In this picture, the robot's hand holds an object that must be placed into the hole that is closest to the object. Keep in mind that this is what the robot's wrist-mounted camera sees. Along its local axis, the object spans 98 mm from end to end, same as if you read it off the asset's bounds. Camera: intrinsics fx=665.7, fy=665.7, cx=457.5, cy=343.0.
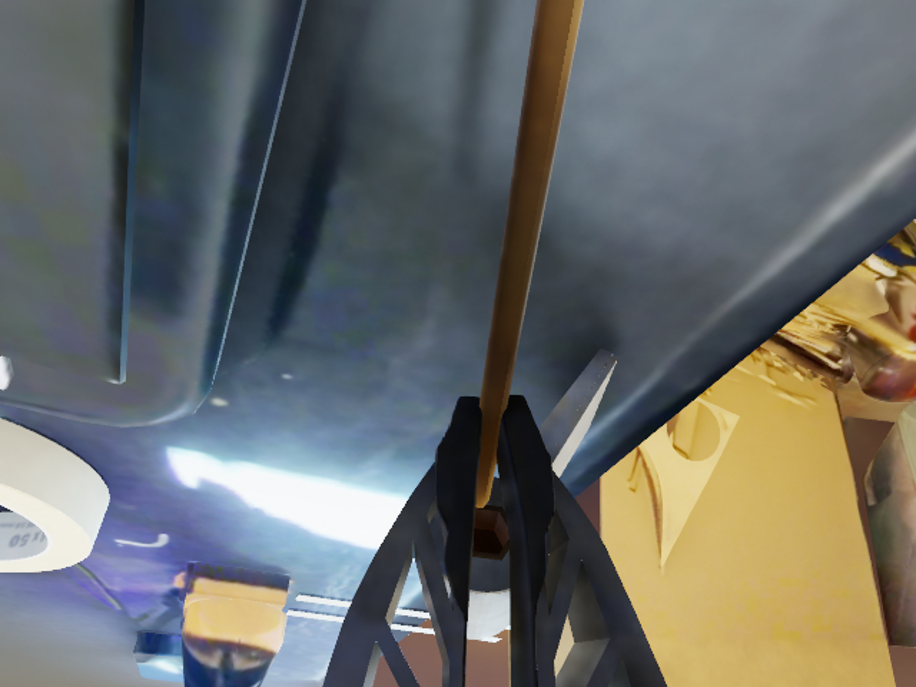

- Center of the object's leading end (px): (477, 498)
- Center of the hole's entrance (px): (485, 530)
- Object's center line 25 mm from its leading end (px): (490, 424)
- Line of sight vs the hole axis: 22°
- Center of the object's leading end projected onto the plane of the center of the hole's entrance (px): (476, 504)
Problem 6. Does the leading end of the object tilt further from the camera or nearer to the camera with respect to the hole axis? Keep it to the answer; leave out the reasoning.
Nearer
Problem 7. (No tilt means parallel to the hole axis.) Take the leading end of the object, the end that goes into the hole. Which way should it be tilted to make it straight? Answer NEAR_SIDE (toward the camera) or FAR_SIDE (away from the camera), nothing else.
FAR_SIDE
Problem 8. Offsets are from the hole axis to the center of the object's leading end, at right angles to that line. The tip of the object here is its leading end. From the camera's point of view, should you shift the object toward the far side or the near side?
The near side
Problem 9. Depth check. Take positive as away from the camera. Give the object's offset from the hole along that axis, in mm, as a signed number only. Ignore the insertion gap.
+5.3
